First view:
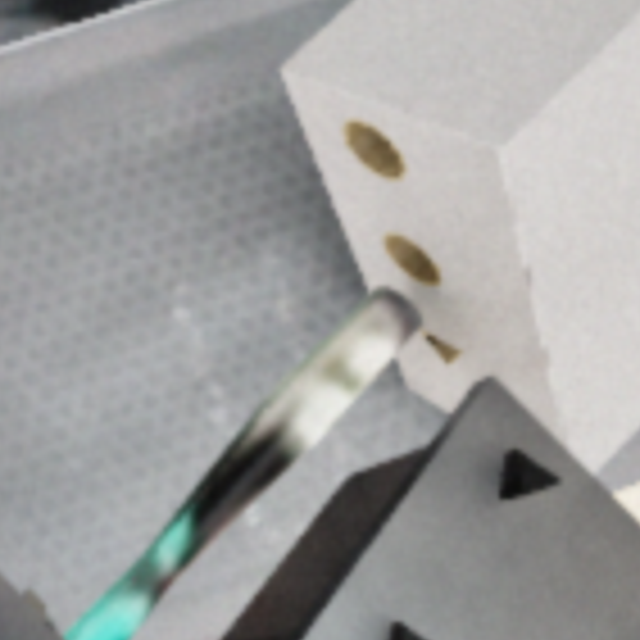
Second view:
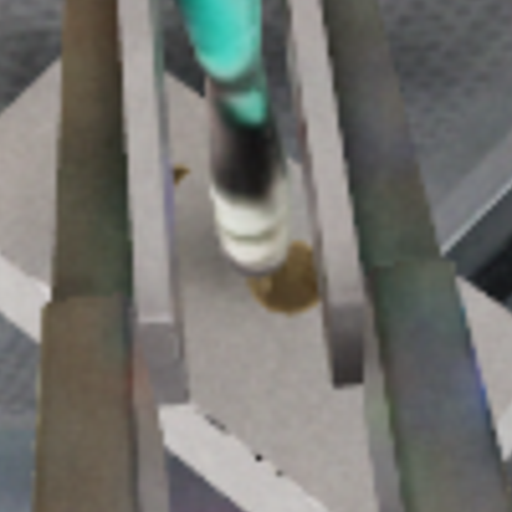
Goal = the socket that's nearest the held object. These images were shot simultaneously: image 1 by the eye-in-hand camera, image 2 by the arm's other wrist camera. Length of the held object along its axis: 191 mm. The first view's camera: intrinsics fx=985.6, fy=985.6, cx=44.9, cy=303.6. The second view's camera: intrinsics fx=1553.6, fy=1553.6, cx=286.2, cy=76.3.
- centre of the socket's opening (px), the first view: (411, 259)
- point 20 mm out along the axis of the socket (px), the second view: (286, 220)
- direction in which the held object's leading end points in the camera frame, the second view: [-0.01, 0.42, 0.91]
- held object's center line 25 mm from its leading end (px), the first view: (308, 398)
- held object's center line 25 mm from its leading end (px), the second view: (253, 190)
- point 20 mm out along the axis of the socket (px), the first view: (336, 333)
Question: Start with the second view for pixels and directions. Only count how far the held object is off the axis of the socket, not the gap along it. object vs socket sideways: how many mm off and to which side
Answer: 5.0 mm, left
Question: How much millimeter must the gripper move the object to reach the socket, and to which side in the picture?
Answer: 5.0 mm to the right
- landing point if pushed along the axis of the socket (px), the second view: (257, 267)
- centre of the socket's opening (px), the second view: (288, 277)
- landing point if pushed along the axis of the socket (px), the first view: (425, 280)
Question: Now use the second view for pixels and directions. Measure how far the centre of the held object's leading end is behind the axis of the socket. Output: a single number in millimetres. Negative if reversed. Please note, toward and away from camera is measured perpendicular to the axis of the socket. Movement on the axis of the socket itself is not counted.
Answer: 2.2
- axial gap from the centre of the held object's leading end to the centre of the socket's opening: 7.5 mm
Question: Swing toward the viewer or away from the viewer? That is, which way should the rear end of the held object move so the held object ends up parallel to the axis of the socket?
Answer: away
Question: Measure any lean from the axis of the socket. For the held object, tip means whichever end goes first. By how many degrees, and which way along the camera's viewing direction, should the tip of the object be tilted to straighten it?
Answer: 8° toward the camera
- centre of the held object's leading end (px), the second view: (255, 246)
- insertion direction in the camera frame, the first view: [0.72, -0.68, 0.11]
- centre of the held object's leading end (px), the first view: (397, 308)
